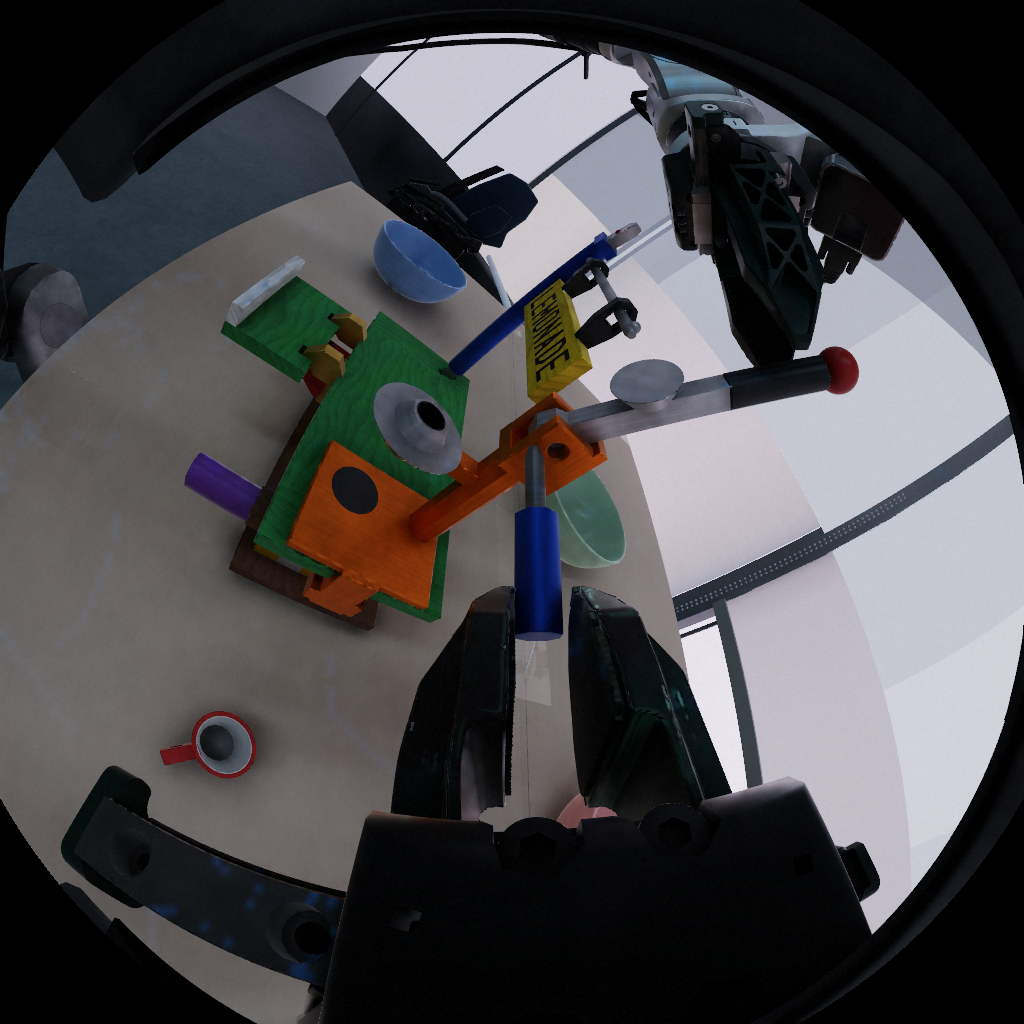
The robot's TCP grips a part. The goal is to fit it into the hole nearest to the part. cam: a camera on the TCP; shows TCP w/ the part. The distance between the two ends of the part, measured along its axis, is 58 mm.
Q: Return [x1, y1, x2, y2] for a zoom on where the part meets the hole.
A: [480, 400, 610, 530]
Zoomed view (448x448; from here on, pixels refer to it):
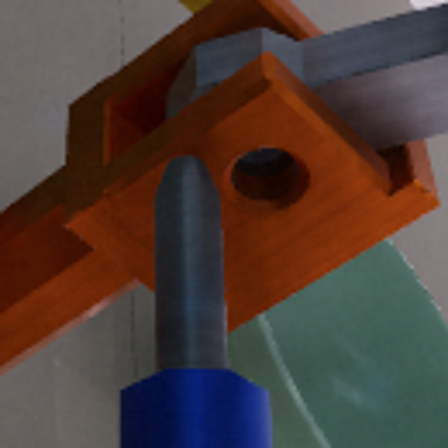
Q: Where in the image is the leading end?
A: (186, 166)
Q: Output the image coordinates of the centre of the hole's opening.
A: (266, 179)
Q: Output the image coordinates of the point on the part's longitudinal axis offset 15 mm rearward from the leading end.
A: (190, 305)
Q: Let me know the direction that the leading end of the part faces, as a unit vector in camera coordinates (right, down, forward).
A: [0.01, -0.88, 0.48]
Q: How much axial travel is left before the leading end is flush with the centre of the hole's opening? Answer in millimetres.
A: 0.9 mm
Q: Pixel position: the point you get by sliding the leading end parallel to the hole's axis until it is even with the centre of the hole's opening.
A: (185, 159)
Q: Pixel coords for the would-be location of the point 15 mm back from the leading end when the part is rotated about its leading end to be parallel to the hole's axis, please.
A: (190, 286)
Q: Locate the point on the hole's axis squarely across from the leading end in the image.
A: (267, 186)
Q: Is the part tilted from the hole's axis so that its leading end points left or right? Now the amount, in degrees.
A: 1° right
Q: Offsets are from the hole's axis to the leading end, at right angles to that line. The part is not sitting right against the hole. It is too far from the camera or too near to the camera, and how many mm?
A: Too near to the camera, by 3.2 mm.
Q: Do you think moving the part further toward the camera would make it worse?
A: Yes
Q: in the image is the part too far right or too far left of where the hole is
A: too far left
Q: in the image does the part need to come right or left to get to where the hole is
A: right
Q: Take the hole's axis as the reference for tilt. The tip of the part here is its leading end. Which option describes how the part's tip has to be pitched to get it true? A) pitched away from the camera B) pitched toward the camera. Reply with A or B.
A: A
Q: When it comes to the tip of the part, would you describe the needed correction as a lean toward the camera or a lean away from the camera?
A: Away
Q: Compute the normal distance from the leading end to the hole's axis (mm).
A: 7.9
